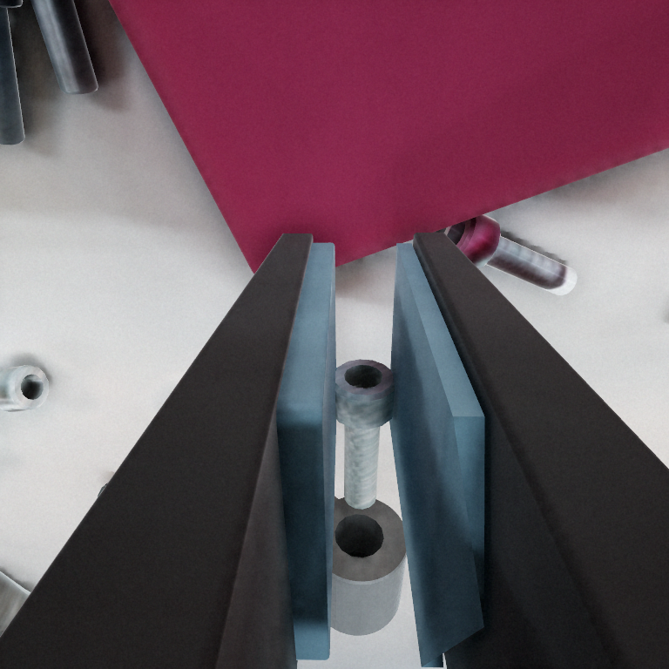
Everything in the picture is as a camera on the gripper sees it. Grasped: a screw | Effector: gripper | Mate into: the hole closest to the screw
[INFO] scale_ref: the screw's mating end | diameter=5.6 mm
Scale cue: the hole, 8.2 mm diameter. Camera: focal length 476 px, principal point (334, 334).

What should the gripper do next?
Shift the screw 0.49 cm closer to the camera. Then slide it straight in.

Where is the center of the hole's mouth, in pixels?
(359, 534)

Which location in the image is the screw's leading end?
(360, 497)

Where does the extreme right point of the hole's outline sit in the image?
(383, 537)

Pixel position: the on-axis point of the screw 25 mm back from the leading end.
(363, 381)

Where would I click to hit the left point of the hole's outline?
(334, 532)

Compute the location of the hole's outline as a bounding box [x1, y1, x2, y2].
[335, 514, 383, 557]

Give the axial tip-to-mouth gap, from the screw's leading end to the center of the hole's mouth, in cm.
0.33 cm

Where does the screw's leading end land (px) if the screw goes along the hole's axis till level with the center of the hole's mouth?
(359, 510)
